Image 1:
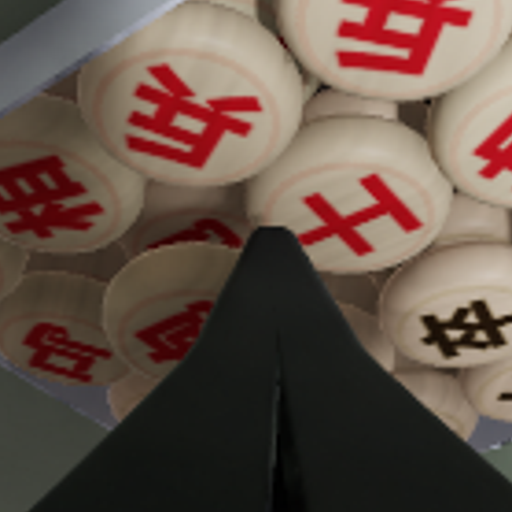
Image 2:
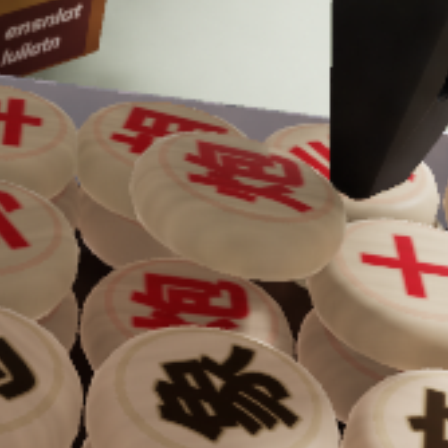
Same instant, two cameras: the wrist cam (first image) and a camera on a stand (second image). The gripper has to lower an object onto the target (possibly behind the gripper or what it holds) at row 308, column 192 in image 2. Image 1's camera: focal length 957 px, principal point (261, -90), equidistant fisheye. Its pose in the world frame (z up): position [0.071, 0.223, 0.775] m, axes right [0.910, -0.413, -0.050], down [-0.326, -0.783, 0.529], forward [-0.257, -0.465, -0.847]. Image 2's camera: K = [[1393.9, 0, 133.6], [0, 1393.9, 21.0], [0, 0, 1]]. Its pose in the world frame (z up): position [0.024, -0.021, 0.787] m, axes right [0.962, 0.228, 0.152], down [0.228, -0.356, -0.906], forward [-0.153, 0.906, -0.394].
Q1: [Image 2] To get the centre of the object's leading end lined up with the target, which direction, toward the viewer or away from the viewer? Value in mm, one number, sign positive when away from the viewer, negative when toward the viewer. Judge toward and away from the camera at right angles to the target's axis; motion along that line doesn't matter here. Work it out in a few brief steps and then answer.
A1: Image 2: leading end at (229, 231), target at (192, 308)
Image 1: leading end at (203, 298), target at (204, 257)
Let g be the gap along the axis, d the offset away from image 2's camera, and s the offset to the right in image 2
s ≈ 2.6 mm
In image 2 it looks 10.1 mm out along the axis: 0.83 g + 0.56 d = 10.1
In image 1 it looks 5.7 mm out along the axis: 0.8 g - 0.5 d - 0.34 s = 5.7
Solving: g = 10.1 mm, d = 3.0 mm
Answer: -3.0
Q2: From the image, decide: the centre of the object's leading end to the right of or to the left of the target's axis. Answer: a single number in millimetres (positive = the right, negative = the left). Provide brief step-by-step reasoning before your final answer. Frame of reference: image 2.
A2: Leading end at (229, 231), target at (192, 308)
Gap along the axis ≈ 10.2 mm
Pushed straight on, it lands at (215, 300)
Its miss has a component of 20.8 px to the right
Scale that way ≈ 8.06 px/mm
Offset = 20.8 / 8.06 = 2.6 mm
Answer: 2.6
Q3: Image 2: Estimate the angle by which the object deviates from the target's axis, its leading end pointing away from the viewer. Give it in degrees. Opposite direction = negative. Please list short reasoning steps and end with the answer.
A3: Leading end at (229, 231)
10 mm back along its center line: (251, 159)
If it were straight, that would be at (244, 160)
The difference has a component of 2.5 px away from the viewer
At about 3.92 px/mm, that's 2.5 / 3.92 = 0.6 mm
Its back end leans asin(0.6 / 10) = 3° that way, so its leading end points toward the viewer
Answer: -3
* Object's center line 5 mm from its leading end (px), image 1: (201, 326)
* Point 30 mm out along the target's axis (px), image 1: (184, 436)
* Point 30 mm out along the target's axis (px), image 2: (235, 94)
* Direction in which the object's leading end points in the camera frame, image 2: [-0.23, 0.91, 0.34]
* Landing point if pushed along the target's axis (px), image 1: (209, 241)
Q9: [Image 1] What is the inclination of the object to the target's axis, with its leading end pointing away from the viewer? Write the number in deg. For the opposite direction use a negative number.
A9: 5
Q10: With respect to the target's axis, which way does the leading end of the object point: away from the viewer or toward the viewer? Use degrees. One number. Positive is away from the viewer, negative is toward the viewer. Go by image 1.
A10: 5
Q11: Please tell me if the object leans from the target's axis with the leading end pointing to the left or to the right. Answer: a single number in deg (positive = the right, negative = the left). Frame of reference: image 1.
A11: -1
